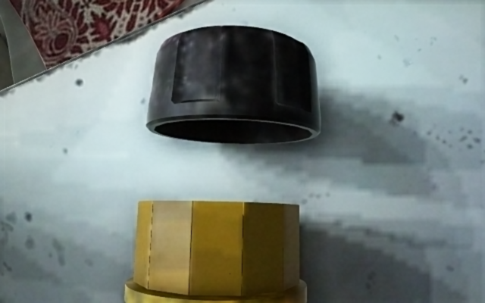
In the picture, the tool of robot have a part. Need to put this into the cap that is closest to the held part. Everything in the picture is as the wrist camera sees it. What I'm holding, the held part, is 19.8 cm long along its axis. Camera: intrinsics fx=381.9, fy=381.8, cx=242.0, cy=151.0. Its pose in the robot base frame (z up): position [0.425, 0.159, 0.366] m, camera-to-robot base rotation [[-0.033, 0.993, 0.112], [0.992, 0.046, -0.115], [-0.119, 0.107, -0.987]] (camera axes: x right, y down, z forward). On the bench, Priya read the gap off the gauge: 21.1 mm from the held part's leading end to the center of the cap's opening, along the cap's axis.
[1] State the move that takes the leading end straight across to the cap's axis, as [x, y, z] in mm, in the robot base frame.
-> [0.6, 3.0, -3.0]
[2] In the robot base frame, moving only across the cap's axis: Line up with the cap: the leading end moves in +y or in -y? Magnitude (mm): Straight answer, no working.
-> 3.0 mm +y
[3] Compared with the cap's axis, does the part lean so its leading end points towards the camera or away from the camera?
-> away
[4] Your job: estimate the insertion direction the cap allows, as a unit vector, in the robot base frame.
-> [-0.98, -0.03, -0.21]
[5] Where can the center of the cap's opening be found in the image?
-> x=233, y=133
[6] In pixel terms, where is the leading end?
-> x=219, y=203
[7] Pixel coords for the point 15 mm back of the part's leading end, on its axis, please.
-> x=218, y=255
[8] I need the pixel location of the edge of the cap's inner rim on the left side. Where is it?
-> x=155, y=131
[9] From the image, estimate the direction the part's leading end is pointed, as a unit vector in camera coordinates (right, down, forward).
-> [0.02, -0.99, 0.16]
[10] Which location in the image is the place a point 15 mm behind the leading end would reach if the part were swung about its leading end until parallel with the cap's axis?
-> x=218, y=255
